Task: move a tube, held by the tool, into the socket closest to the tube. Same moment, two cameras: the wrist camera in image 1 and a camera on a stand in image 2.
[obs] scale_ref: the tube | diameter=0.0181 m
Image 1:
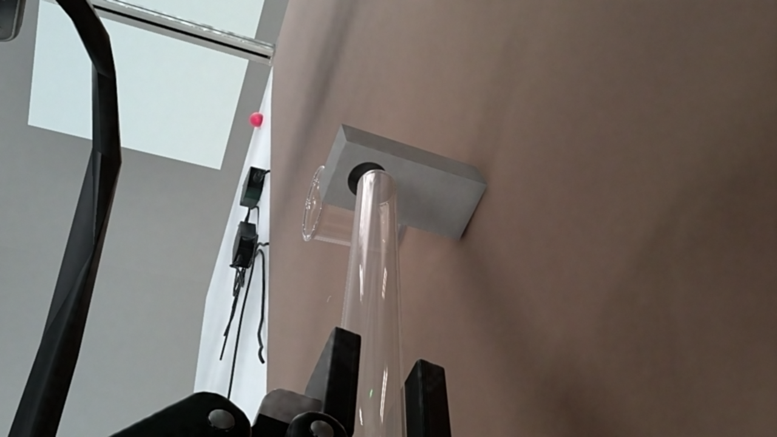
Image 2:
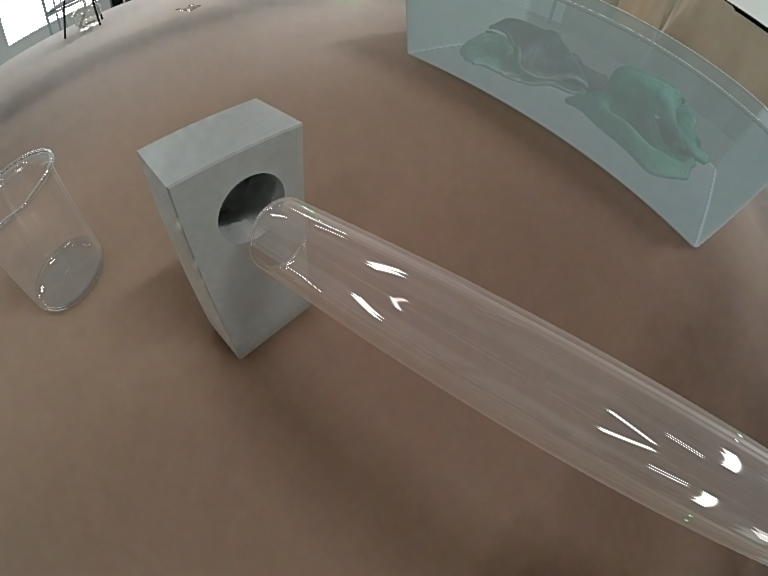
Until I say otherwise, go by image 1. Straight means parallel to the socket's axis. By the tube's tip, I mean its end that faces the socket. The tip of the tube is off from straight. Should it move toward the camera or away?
toward

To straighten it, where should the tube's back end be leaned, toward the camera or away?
It should be leaned away from the camera.

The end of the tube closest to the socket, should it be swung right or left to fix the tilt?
It should be swung left.

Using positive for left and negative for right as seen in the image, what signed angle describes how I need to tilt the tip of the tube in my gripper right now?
7.2°

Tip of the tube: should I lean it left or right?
Left.

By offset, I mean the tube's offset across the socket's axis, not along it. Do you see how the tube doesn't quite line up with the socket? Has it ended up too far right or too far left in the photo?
It's ended up too far right.
